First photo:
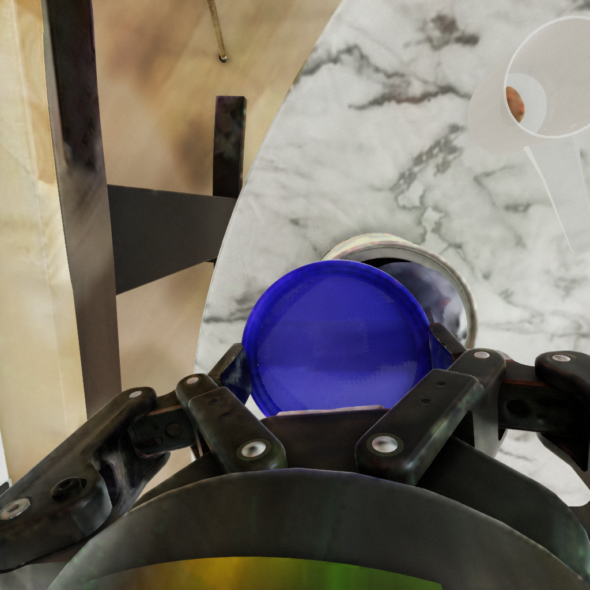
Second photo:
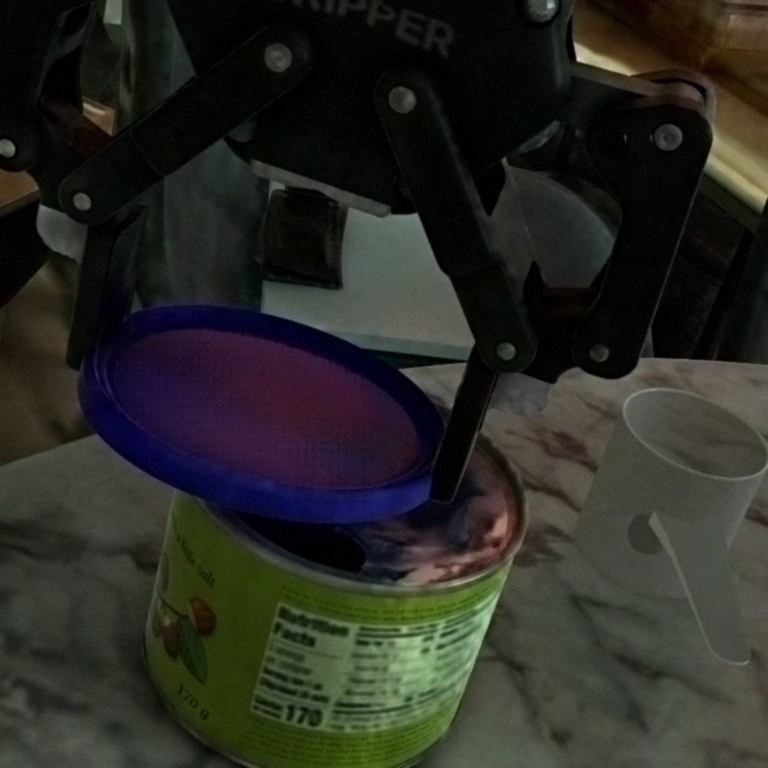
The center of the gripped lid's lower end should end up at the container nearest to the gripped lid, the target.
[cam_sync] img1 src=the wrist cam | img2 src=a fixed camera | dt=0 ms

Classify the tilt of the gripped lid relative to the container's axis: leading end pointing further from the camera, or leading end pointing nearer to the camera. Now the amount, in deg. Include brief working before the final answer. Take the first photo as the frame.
If it were straight, the gripped lid would be seen about 24° from end-on
It's seen about 16° from end-on
Its rear end leans 24 - 16 = 8° nearer to the camera, so its leading end points further from the camera
Final answer: Further, 8 degrees
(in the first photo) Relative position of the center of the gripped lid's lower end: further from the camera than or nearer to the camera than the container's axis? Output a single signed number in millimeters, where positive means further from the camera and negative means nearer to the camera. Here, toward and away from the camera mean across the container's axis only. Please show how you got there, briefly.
The first photo: leading end at (334, 354), container at (383, 330)
The second photo: leading end at (264, 419), container at (358, 468)
Let g be the gap along the axis, d the offset away from the first photo's camera, and s the offset to the right in the first photo
s ≈ -23.7 mm
In the first photo it looks 3.9 mm out along the axis: 0.35 g + 0.92 d + 0.19 s = 3.9
In the second photo it looks 4.9 mm out along the axis: 0.82 g - 0.57 d - 0.05 s = 4.9
Solving: g = 8.6 mm, d = 5.9 mm
Final answer: +5.9
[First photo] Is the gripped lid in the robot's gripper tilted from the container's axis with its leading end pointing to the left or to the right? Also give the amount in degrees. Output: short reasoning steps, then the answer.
Leading end at (334, 354)
10 mm back along its center line: (334, 361)
If it were straight, that would be at (334, 364)
The difference has a component of 0.5 px to the right
At about 2.32 px/mm, that's 0.5 / 2.32 = 0.2 mm
Its rear end leans asin(0.2 / 10) = 1° that way, so its leading end points to the left
Final answer: Left, 1 degree
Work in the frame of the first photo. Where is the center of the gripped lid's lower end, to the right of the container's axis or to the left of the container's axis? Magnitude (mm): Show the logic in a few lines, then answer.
Leading end at (334, 354), container at (383, 330)
Gap along the axis ≈ 8.5 mm
Pushed straight on, it lands at (335, 347)
Its miss has a component of 50.4 px to the left
Scale that way ≈ 2.13 px/mm
Offset = 50.4 / 2.13 = 23.7 mm
Final answer: Left, 23.7 mm
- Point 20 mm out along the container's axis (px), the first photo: (389, 347)
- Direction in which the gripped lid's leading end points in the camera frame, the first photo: [0.13, -0.11, 0.98]
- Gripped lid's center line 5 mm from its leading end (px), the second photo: (269, 400)
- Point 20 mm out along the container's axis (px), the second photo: (378, 399)
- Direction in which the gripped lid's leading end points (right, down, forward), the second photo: [-0.28, 0.86, 0.42]
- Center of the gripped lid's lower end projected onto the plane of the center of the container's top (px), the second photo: (257, 448)
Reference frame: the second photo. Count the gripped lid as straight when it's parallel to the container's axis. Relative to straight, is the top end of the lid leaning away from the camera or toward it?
It leans 7 degrees away from the camera.
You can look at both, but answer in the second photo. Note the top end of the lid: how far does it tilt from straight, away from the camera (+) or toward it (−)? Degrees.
7°
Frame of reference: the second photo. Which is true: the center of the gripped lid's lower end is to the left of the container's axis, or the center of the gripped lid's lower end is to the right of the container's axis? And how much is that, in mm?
Left, 24.2 mm
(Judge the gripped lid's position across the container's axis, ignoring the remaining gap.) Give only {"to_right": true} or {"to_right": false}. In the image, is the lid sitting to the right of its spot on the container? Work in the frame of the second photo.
{"to_right": false}
